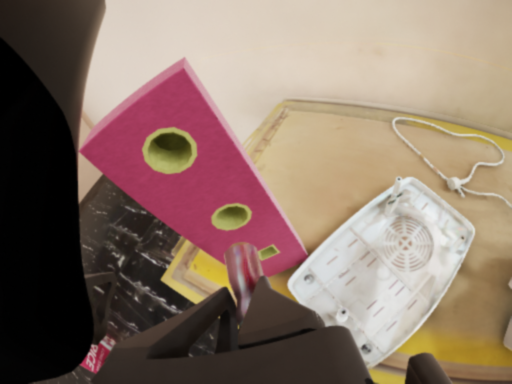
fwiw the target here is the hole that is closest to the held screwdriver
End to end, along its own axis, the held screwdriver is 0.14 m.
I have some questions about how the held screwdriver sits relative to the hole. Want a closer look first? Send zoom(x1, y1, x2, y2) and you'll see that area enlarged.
zoom(110, 140, 280, 310)
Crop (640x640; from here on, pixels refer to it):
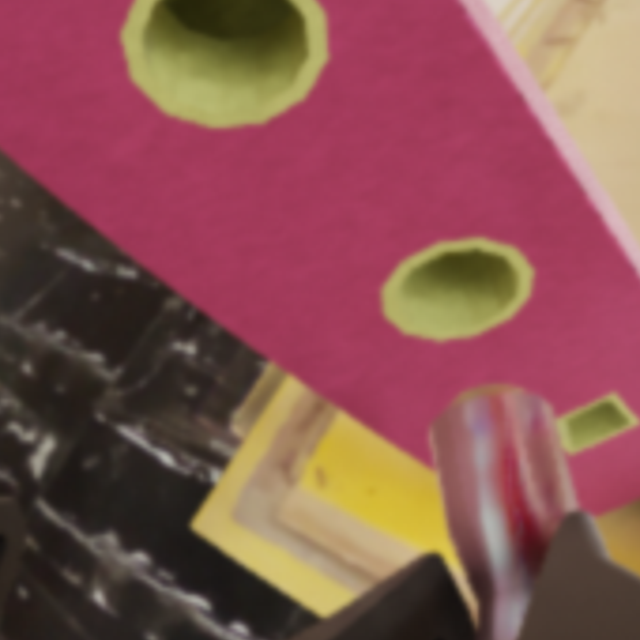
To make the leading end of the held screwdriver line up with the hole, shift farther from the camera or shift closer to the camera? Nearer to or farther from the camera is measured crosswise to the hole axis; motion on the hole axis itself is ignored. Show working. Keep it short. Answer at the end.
Leading end at [486, 401], hole at [458, 292]
Gap along the axis ≈ 35.5 mm
Pushed straight in, it lands at [448, 248]
Its miss has a component of 45.3 px closer to the camera
Scale that way ≈ 3.25 px/mm
Offset = 45.3 / 3.25 = 13.9 mm
Answer: Farther
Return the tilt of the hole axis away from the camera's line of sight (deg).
51°
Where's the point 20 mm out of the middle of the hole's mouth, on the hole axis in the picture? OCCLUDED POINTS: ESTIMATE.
[477, 371]
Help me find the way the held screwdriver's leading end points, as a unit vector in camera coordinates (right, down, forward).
[-0.22, -0.75, 0.62]
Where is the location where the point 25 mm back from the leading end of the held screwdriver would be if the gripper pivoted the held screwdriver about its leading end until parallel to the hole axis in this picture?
[521, 534]
